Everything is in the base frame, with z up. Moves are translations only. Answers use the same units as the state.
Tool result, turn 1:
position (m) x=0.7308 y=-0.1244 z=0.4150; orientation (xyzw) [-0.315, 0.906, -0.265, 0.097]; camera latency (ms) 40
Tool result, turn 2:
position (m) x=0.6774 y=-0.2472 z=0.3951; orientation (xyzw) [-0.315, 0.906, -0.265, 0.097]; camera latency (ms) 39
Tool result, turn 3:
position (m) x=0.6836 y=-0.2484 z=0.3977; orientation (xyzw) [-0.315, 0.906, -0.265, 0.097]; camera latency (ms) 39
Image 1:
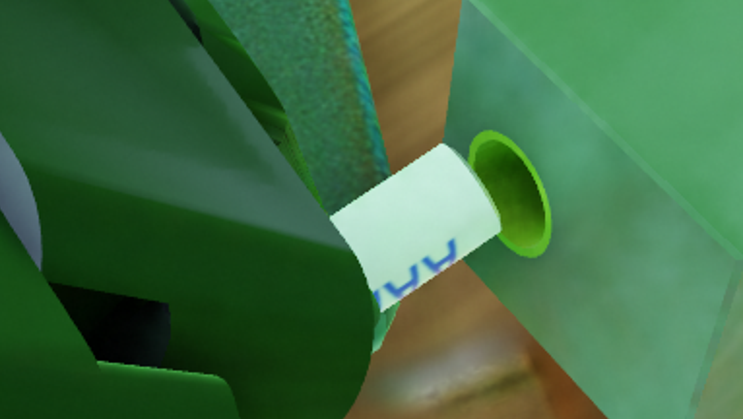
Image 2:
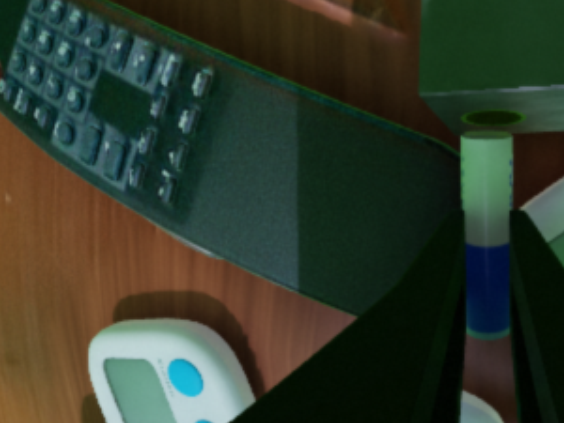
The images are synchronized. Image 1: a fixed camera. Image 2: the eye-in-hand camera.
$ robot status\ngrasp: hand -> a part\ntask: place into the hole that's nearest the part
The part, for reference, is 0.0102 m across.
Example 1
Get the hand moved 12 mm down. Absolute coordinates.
x=0.6836 y=-0.2484 z=0.3857
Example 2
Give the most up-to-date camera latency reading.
39 ms
